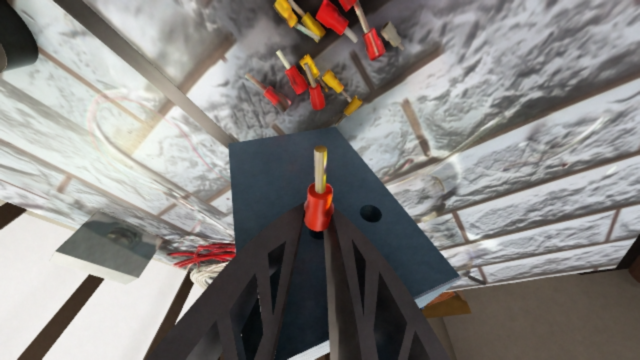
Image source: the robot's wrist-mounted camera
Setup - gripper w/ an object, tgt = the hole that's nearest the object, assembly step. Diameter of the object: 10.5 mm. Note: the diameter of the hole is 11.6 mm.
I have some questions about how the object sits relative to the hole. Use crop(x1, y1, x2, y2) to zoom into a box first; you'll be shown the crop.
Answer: crop(200, 110, 430, 340)
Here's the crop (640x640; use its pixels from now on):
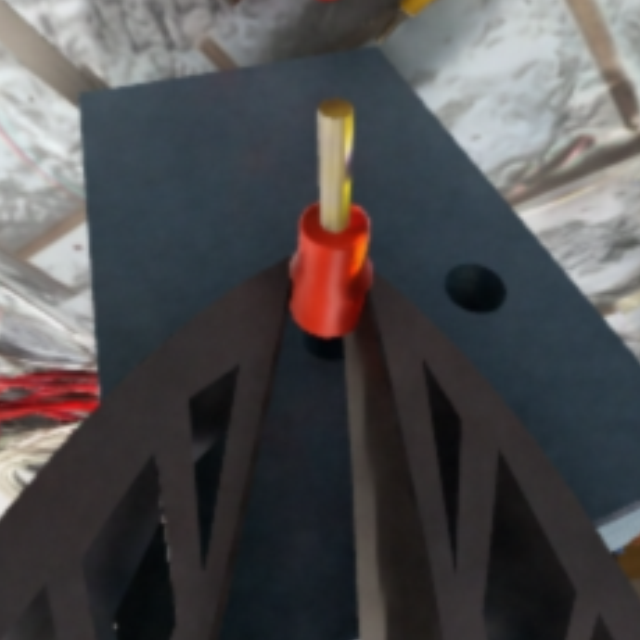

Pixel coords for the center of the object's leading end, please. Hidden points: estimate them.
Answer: (328,305)

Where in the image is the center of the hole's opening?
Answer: (332,330)

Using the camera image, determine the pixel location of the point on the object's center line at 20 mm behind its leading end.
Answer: (336,201)

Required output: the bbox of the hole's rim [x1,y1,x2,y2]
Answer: [299, 303, 365, 360]

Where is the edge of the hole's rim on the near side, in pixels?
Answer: (330,360)

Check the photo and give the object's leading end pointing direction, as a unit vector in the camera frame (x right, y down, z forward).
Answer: [-0.05, 0.72, 0.69]

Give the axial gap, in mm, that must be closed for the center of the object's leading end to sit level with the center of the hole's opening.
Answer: 21.5 mm

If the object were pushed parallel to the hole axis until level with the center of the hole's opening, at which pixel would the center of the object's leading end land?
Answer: (325,382)

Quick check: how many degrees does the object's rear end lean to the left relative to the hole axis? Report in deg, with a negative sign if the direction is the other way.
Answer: -1

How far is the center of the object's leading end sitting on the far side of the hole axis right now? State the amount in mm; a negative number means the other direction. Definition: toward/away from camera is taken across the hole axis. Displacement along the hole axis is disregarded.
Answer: -9.8

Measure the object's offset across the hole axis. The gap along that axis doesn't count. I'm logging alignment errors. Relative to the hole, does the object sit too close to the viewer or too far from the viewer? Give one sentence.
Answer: It sits too close to the viewer.

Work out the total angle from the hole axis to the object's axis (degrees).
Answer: 1°
